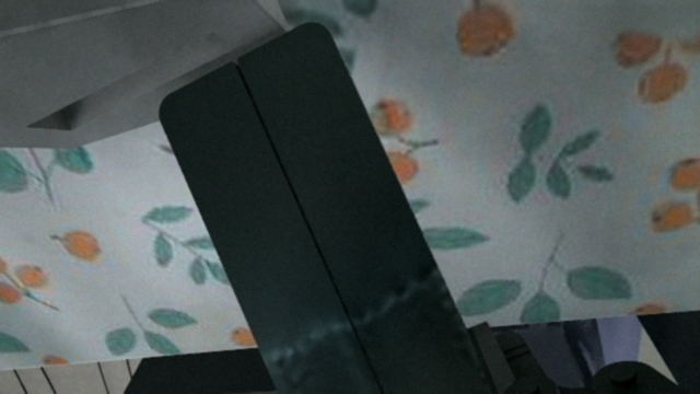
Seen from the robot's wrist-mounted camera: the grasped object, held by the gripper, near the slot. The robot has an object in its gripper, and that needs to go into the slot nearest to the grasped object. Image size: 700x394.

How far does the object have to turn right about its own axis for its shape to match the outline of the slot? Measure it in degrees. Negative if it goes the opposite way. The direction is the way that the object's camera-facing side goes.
-0.8
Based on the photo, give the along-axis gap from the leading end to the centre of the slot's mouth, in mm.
5.1 mm
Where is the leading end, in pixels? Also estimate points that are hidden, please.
x=243, y=66
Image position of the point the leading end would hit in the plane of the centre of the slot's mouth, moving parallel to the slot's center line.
x=237, y=52
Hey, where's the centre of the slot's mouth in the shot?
x=134, y=86
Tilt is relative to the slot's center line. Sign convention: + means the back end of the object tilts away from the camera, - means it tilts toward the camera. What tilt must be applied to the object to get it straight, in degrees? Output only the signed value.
+4.9
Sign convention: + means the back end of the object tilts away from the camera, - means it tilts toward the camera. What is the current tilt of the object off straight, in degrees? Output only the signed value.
-4.9
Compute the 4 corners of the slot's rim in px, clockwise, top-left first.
x=25, y=127, x=212, y=32, x=236, y=47, x=70, y=130
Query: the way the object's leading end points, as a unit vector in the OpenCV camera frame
[-0.41, -0.91, 0.05]
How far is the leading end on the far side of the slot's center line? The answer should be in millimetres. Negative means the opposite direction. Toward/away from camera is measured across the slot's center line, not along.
1.5
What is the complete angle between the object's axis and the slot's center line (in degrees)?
4.9°
